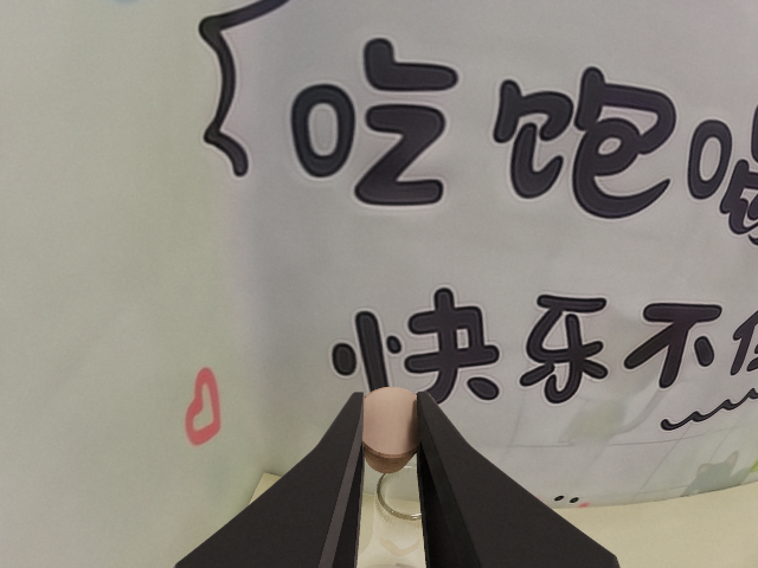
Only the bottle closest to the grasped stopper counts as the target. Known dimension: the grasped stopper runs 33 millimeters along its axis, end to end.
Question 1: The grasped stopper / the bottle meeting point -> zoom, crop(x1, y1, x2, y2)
crop(250, 290, 490, 530)
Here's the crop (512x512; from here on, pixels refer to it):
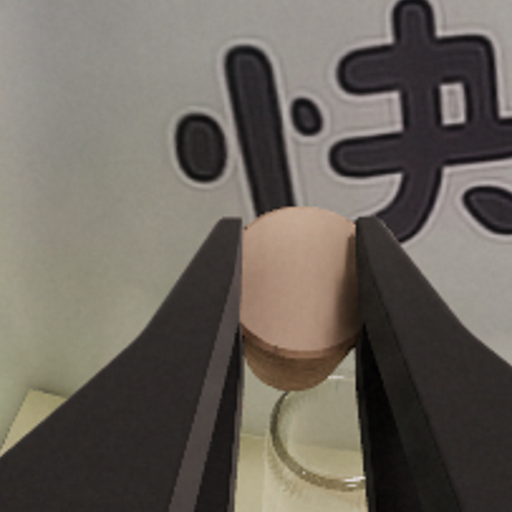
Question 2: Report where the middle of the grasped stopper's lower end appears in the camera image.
(292,346)
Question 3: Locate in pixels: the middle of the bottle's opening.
(344,423)
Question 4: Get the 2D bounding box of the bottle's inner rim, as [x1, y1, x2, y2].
[285, 376, 402, 474]
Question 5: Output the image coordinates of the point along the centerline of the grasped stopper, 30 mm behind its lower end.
(302,286)
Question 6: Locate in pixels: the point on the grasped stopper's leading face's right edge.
(340,353)
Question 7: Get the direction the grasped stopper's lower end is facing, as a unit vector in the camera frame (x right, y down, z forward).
[-0.03, 0.68, 0.74]
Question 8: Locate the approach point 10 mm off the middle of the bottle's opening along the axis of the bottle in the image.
(350,396)
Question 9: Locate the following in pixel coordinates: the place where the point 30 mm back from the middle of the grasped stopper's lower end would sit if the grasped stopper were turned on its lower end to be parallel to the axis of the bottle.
(301,229)
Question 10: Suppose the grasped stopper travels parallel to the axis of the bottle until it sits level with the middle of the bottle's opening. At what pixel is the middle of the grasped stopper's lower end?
(287,402)
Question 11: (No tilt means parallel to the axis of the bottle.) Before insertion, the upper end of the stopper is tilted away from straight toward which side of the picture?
Right
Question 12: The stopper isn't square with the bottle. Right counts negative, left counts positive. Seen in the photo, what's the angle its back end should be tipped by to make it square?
2.6°
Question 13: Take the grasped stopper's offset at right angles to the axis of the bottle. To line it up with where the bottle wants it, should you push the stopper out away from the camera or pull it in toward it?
Pull in
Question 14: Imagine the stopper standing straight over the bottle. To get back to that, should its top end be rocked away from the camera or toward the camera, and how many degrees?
Away from the camera, 18.7 degrees.
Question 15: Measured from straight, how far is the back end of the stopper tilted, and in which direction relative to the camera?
18.7°, toward the camera
